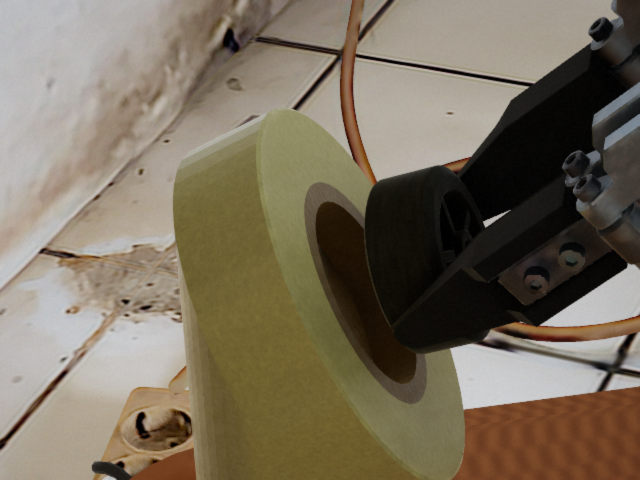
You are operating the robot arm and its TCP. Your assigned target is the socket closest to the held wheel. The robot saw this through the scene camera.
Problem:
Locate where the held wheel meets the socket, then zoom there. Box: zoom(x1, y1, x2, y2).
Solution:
zoom(230, 110, 580, 460)
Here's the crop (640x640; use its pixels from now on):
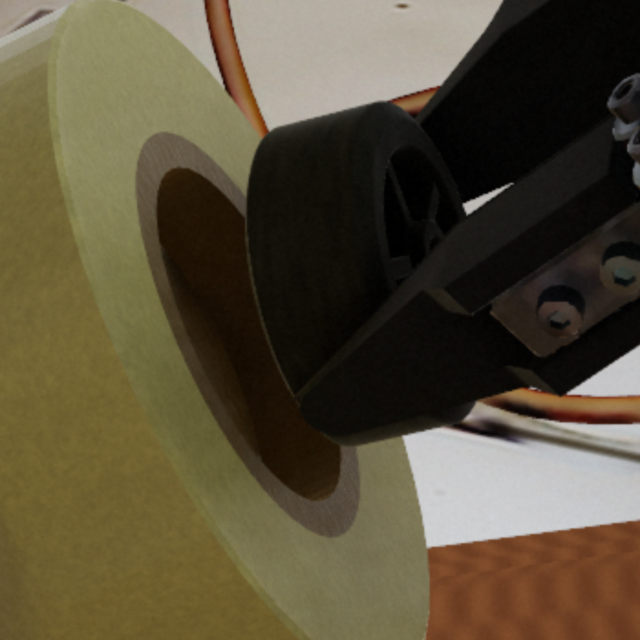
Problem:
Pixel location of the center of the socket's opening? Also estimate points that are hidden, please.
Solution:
(250, 333)
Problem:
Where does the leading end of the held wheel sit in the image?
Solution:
(298, 290)
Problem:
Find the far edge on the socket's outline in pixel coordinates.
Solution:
(299, 309)
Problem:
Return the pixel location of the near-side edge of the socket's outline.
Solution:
(197, 358)
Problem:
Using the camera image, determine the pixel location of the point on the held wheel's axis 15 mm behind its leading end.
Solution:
(409, 264)
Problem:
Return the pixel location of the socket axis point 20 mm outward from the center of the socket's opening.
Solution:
(390, 267)
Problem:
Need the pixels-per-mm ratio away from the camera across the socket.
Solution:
2.5
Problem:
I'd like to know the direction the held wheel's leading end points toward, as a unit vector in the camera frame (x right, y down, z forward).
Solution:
[-0.90, 0.22, 0.38]
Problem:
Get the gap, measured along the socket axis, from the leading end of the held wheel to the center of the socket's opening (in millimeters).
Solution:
7 mm
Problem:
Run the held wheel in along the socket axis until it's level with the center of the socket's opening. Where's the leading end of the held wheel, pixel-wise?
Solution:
(249, 313)
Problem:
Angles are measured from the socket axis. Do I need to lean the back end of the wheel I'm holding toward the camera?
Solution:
No.
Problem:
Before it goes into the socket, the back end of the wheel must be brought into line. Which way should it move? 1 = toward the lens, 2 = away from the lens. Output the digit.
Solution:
2
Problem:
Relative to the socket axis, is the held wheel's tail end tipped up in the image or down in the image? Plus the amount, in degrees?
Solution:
down, 10.8 deg
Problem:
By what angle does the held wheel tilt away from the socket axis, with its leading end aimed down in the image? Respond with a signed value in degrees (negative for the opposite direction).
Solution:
-10.8
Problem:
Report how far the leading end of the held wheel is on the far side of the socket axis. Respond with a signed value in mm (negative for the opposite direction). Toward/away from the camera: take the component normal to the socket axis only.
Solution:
+3
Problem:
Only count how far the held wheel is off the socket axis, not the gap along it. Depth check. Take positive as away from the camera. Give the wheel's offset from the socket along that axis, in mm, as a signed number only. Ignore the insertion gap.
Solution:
+3
